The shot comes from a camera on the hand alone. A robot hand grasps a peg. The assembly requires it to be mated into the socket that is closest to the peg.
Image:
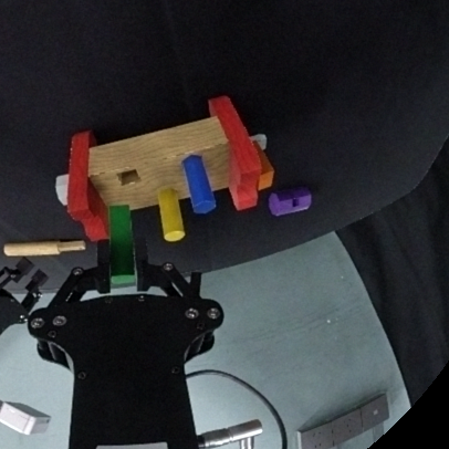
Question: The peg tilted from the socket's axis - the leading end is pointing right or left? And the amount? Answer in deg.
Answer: left, 1°
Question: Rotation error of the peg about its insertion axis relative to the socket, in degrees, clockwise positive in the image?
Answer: +13
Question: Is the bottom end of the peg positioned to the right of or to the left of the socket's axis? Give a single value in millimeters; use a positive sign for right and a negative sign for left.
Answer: -8.6
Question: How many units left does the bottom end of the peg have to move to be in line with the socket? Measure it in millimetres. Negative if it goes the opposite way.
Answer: -8.6
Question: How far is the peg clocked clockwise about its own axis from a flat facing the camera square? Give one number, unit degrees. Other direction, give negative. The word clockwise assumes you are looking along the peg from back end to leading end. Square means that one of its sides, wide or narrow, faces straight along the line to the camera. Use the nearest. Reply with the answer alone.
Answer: -1
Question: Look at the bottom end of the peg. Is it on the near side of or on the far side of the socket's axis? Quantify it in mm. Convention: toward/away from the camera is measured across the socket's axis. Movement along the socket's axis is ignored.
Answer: far side, 5.8 mm
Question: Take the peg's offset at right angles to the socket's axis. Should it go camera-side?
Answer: Yes.
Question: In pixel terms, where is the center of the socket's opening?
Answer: [128, 177]
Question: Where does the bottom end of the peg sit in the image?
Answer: [119, 209]
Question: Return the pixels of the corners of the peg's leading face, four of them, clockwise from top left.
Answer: [108, 205], [129, 203], [129, 214], [109, 215]
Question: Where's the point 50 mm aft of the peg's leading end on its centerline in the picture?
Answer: [123, 274]
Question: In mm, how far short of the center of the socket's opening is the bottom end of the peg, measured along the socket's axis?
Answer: 25.2 mm
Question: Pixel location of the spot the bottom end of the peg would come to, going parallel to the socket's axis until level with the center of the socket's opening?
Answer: [118, 182]
